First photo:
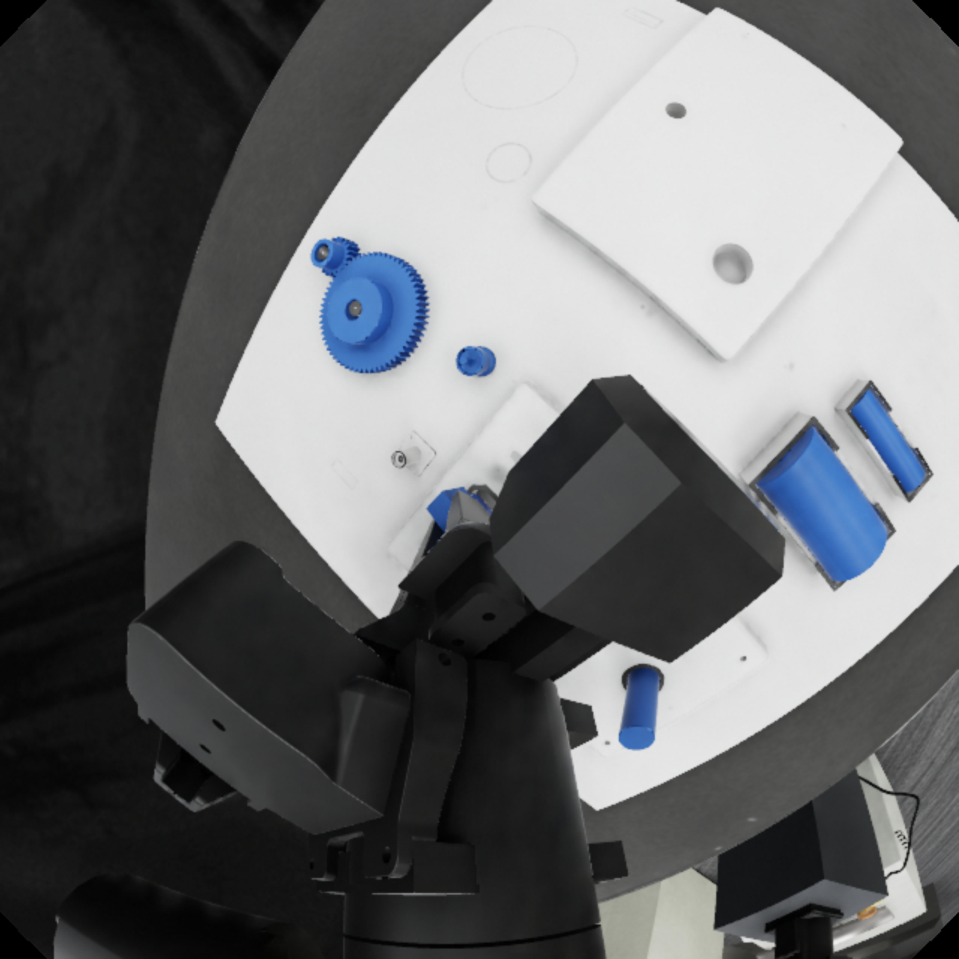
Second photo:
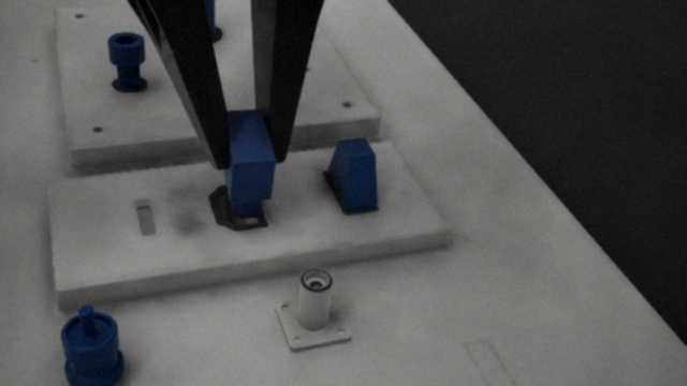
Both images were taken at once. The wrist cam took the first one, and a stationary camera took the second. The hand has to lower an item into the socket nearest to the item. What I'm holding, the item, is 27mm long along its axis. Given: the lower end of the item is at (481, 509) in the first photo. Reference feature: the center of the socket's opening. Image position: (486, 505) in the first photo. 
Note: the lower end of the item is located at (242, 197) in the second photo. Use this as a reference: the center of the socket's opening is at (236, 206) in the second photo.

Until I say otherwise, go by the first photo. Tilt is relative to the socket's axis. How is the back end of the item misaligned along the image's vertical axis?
Tilted up

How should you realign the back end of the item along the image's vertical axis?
Tilt it down
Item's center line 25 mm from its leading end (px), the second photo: (247, 139)
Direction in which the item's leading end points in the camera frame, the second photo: [-0.15, 0.67, 0.73]
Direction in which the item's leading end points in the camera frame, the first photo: [0.50, -0.09, 0.86]

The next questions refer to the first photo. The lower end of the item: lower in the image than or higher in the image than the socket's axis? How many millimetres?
Lower, 1.0 mm

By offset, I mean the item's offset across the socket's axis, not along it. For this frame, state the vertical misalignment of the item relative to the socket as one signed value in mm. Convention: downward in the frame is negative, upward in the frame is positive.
-1.0 mm
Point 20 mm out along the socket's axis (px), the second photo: (236, 153)
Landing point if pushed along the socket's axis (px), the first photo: (483, 507)
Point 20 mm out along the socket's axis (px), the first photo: (470, 518)
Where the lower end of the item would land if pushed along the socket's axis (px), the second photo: (242, 206)

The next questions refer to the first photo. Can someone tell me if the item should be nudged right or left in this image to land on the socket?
It should be nudged right.

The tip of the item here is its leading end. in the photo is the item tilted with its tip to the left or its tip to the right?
right

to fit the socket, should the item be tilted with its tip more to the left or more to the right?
left

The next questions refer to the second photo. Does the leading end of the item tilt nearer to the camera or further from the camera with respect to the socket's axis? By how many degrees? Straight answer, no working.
Further, 10 degrees

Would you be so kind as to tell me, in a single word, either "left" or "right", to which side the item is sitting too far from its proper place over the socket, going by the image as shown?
right

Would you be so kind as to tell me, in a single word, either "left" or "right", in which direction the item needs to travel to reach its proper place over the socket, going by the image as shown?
left
